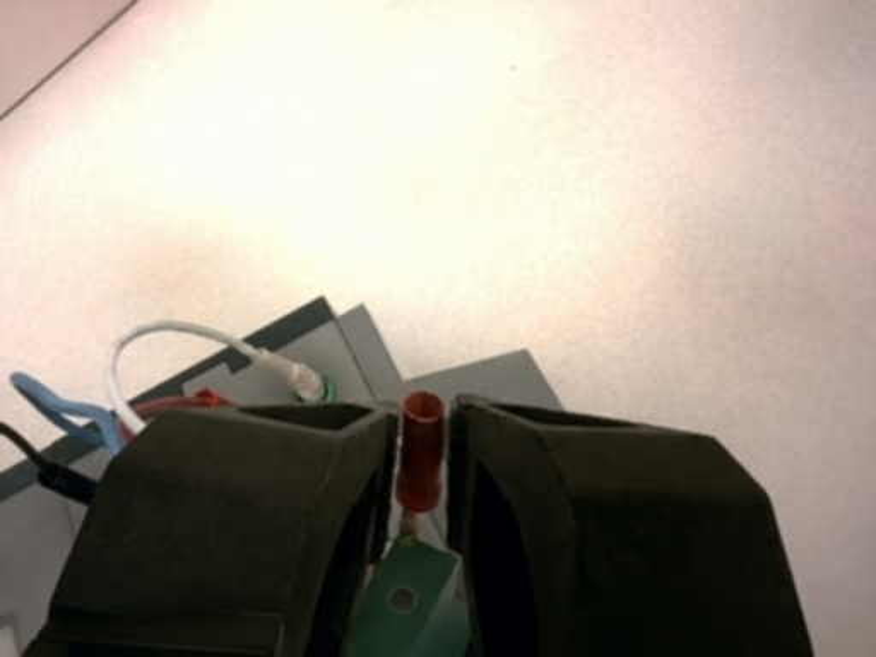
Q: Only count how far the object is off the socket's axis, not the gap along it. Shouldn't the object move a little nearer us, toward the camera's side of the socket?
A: Yes
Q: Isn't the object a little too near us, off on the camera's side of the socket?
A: No
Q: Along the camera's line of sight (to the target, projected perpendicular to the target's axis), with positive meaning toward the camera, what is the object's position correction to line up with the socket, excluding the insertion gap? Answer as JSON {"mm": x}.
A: {"mm": 9.9}
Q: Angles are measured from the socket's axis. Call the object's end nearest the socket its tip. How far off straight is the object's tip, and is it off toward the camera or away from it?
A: 3°, away from the camera
